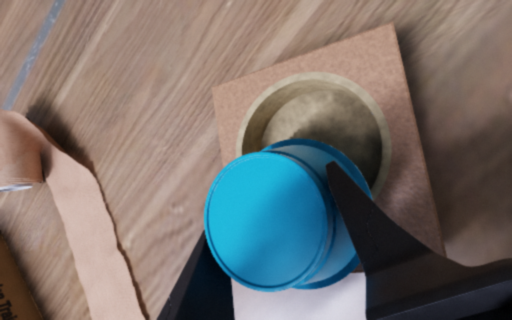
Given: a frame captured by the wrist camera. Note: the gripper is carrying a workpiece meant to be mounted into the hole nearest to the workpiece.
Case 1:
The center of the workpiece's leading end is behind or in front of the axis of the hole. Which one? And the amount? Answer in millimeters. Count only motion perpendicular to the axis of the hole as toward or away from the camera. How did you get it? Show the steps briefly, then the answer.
Leading end at [296, 211], hole at [304, 151]
Gap along the axis ≈ 9.3 mm
Pushed straight in, it lands at [302, 210]
Its miss has a component of 5.4 px away from the viewer
Scale that way ≈ 1.77 px/mm
Offset = 5.4 / 1.77 = 3.1 mm
=> Behind, 3.1 mm

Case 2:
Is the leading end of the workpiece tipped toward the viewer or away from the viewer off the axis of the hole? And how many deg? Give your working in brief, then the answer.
If it were straight, the workpiece would be seen about 20° from end-on
It's seen about 21° from end-on
Its back end leans 21 - 20 = 1° away from the viewer, so its leading end points toward the viewer
=> Toward, 1 degree
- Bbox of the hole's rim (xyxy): [241, 79, 382, 223]
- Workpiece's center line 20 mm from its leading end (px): [281, 215]
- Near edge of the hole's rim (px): [382, 144]
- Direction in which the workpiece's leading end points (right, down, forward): [0.47, 0.07, 0.88]
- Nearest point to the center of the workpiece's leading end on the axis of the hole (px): [299, 149]
